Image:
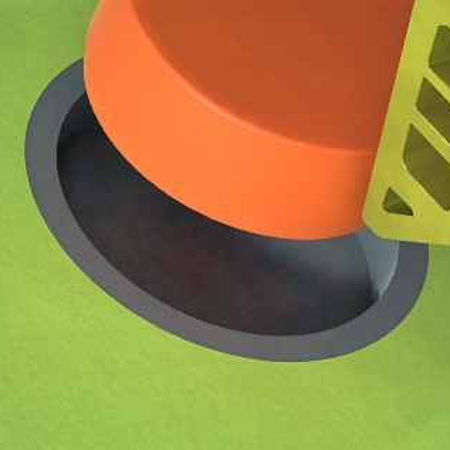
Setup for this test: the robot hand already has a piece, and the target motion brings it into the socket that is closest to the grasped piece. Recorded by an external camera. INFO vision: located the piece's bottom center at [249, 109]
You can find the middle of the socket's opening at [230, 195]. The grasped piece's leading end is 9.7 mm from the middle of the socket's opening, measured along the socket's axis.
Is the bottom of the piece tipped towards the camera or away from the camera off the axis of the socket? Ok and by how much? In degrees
towards, 1°
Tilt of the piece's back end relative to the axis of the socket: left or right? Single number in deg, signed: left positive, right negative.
0
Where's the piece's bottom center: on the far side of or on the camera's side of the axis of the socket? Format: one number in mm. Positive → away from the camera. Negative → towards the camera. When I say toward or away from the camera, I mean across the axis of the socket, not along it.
7
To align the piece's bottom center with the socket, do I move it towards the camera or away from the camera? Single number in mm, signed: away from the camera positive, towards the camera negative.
-7
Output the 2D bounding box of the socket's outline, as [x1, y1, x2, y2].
[57, 63, 399, 334]
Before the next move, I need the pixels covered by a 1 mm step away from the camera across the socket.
4.7
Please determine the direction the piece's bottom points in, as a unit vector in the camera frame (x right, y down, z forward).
[-0.37, 0.65, 0.66]
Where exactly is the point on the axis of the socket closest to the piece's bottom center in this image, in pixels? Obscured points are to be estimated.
[253, 149]
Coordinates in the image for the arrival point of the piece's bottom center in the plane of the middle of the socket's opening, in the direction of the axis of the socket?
[226, 155]
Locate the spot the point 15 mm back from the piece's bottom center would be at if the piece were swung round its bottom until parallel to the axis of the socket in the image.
[285, 36]
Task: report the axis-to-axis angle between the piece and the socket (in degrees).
1°
